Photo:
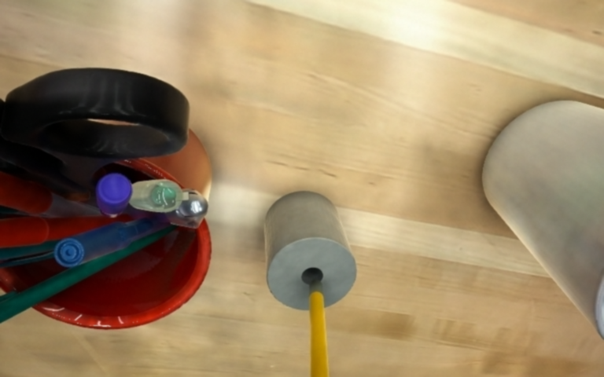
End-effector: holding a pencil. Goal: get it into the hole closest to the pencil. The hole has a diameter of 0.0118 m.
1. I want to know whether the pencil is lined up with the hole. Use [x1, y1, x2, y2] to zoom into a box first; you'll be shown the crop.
[240, 240, 340, 340]
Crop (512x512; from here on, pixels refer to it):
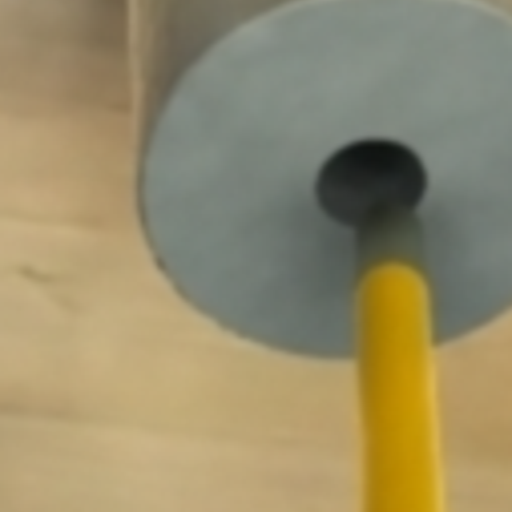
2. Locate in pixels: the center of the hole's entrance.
[371, 184]
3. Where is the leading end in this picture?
[389, 223]
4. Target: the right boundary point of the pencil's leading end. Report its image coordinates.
[418, 218]
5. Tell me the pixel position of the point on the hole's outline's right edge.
[426, 173]
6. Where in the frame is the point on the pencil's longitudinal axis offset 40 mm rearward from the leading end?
[397, 441]
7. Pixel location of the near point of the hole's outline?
[362, 140]
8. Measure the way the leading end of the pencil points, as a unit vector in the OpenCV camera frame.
[0.01, -0.27, 0.96]
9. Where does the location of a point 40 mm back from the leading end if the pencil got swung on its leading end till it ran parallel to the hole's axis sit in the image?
[447, 510]
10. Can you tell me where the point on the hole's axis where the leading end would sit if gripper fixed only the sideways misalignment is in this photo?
[373, 196]
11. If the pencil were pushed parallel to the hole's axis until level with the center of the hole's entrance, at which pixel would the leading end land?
[386, 211]
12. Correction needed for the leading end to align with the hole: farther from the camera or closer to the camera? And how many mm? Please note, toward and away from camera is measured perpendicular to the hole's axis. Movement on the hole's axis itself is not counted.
closer, 4 mm
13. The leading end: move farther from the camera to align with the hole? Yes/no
no
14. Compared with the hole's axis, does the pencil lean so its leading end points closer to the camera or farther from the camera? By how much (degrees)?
farther, 12°
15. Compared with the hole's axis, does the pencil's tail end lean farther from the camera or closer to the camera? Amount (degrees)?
closer, 12°
